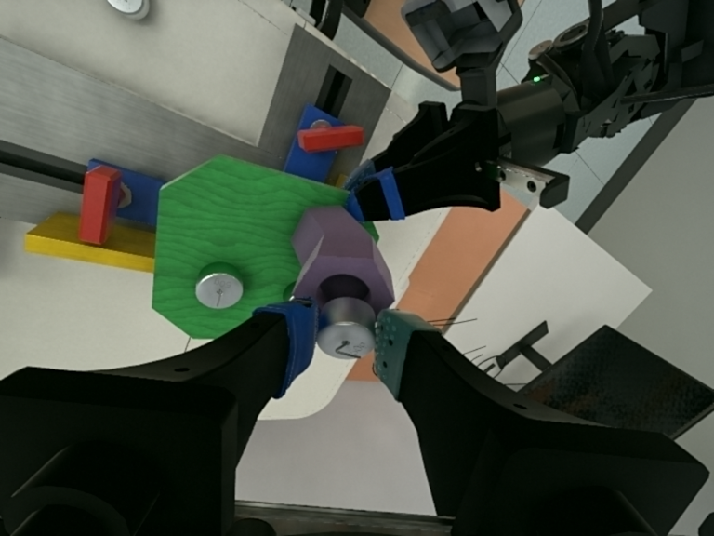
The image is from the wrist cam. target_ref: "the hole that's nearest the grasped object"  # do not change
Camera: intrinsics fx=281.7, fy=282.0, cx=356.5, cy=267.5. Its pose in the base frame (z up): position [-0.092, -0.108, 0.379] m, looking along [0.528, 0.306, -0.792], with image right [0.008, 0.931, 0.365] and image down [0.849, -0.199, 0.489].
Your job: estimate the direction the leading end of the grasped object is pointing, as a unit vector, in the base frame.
[-0.11, 0.39, -0.91]

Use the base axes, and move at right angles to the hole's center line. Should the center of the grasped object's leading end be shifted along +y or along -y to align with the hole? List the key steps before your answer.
Move right ≈ -2.7 mm, along [0.11, 0.91, 0.39]
Move to the far side ≈ -6.3 mm, along [0.99, -0.12, 0.01]
y: -2.7 × 0.91 + -6.3 × -0.12 = -1.7 mm
Answer: -y

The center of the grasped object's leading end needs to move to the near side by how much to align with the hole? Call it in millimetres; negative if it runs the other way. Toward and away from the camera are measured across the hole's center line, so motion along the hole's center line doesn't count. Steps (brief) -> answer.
Leading end at (347, 315), hole at (343, 298)
Gap along the axis ≈ 4.6 mm
Pushed straight in, it lands at (348, 309)
Its miss has a component of 11.2 px to the far side
Scale that way ≈ 1.78 px/mm
Offset = 11.2 / 1.78 = 6.3 mm
Answer: +6.3

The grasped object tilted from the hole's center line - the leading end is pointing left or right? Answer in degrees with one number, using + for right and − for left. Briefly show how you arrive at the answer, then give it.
Leading end at (347, 315)
20 mm back along its center line: (345, 354)
If it were straight, that would be at (345, 348)
The difference has a component of 0.8 px right
At about 2.55 px/mm, that's 0.8 / 2.55 = 0.3 mm
Its back end leans asin(0.3 / 20) = 1° that way, so its leading end points left
Answer: -1

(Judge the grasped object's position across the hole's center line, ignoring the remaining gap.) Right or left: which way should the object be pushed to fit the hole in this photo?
It should be pushed to the left.

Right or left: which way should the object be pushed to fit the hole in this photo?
It should be pushed to the left.

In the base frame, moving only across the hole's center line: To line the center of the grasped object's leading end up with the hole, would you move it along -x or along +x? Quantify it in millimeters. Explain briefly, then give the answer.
Move right ≈ -2.7 mm, along [0.11, 0.91, 0.39]
Move to the far side ≈ -6.3 mm, along [0.99, -0.12, 0.01]
x: -2.7 × 0.11 + -6.3 × 0.99 = -6.5 mm
Answer: -x, 6.5 mm

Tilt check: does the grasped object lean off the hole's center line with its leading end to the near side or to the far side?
near side

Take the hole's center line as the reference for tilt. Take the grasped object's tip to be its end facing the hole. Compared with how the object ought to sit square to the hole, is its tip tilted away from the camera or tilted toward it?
Toward it

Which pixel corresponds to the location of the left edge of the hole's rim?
(315, 295)

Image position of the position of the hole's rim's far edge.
(341, 320)

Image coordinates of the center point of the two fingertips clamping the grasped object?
(347, 318)

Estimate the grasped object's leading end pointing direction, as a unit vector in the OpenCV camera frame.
[0.03, -0.62, 0.78]
